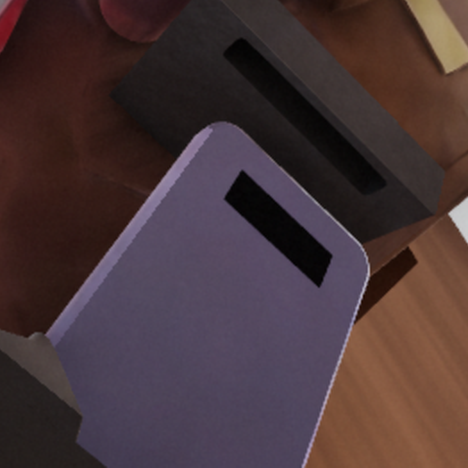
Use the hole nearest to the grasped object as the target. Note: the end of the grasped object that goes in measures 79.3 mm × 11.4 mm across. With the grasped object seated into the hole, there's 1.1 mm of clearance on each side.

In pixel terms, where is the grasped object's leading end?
[292, 189]

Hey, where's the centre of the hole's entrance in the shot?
[305, 119]

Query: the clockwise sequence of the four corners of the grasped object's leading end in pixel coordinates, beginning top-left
[216, 130], [233, 118], [367, 248], [347, 254]

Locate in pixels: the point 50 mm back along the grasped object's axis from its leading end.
[232, 304]

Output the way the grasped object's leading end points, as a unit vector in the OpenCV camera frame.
[0.46, -0.60, 0.65]

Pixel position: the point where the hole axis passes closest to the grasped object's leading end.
[280, 162]

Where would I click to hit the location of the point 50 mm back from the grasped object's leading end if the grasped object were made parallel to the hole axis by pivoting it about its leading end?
[235, 298]

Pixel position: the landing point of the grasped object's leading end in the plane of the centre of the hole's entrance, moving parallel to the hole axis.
[316, 143]

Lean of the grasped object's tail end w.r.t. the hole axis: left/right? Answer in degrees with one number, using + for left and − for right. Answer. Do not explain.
0.1

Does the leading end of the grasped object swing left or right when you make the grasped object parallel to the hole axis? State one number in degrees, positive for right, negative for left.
-0.1

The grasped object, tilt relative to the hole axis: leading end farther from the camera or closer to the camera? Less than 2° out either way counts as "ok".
closer

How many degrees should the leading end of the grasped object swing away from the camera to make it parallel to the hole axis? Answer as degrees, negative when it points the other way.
4.8

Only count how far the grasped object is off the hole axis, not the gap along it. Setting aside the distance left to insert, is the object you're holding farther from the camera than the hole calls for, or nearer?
Farther

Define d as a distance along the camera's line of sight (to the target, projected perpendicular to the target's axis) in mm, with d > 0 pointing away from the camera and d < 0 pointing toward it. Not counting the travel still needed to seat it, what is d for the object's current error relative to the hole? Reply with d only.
8.9

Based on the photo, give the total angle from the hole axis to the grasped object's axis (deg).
4.8°
